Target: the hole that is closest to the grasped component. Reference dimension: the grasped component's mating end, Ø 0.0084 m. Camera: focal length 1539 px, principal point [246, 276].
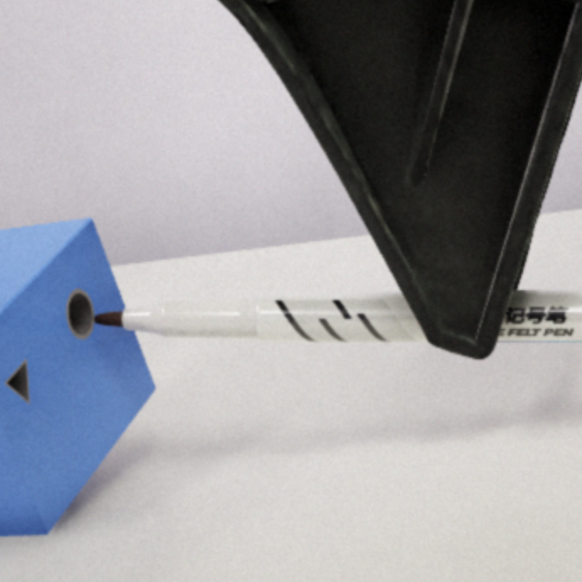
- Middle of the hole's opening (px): [80, 314]
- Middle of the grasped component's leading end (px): [94, 319]
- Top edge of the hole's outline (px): [78, 293]
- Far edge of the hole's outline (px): [92, 313]
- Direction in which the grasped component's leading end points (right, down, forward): [-0.98, 0.01, 0.21]
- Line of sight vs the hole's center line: 57°
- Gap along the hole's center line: 3 mm
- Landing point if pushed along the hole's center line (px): [83, 320]

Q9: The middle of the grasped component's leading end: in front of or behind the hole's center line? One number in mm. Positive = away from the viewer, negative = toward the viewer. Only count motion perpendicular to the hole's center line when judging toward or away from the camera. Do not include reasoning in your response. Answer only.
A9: 1

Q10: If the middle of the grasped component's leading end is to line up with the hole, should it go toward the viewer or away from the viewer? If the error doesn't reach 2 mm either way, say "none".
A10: none

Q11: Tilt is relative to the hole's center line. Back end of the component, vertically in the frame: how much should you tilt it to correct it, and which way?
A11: 5°, up

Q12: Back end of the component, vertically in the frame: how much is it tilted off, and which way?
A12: 5°, down

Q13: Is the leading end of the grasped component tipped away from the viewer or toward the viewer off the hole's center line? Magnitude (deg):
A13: Toward, 15°
